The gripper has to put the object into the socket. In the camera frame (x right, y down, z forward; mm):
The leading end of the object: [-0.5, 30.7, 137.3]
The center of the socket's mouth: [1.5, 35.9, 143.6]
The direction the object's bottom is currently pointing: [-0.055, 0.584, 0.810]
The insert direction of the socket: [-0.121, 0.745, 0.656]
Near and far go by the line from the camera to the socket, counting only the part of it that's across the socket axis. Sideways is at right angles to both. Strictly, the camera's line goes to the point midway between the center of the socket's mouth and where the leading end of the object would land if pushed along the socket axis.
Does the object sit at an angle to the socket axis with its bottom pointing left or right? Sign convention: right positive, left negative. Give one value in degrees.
+1.4
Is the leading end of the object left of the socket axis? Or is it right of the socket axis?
Left
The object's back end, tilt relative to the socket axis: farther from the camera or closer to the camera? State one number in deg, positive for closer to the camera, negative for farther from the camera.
+13.3
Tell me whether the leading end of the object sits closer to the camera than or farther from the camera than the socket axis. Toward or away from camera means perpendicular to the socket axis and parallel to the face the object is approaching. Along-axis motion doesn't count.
Closer
